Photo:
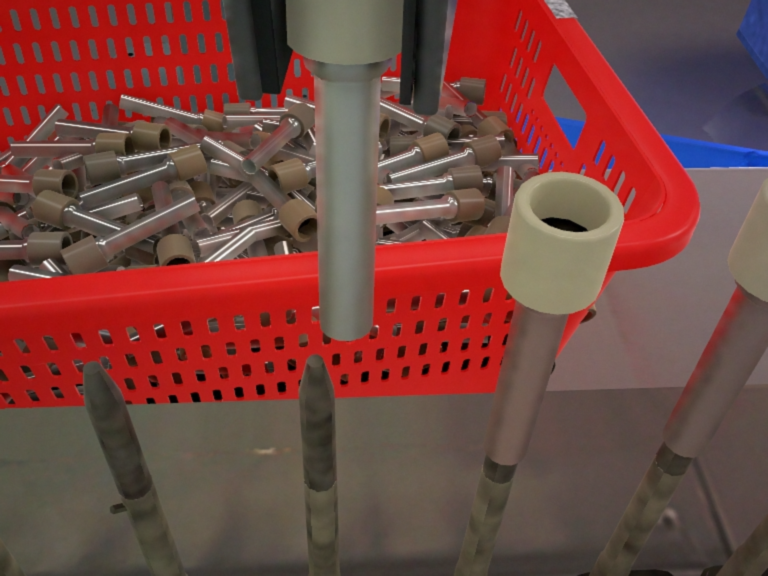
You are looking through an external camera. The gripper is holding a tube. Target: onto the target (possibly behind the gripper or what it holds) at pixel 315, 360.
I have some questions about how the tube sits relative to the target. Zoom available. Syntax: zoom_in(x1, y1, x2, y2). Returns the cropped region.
zoom_in(240, 240, 420, 420)
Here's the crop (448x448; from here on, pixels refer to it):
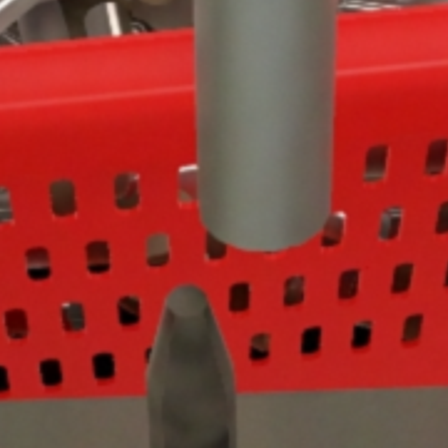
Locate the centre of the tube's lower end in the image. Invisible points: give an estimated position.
(264, 207)
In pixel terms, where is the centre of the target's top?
(187, 300)
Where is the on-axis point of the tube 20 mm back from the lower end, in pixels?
(265, 29)
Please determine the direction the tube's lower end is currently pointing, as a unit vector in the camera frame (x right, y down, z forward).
[-0.03, 0.79, 0.62]
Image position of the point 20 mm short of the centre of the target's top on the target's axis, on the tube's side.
(181, 155)
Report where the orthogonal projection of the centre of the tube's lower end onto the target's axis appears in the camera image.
(185, 232)
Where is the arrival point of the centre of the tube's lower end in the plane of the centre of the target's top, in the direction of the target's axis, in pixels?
(264, 275)
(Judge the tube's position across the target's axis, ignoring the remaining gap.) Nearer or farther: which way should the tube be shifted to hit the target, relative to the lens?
Nearer
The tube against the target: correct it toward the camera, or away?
toward the camera
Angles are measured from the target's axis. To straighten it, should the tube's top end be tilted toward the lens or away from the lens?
Toward the lens, 8 degrees.
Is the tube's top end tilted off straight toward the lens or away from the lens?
Away from the lens, 8 degrees.
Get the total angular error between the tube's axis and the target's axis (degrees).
8°
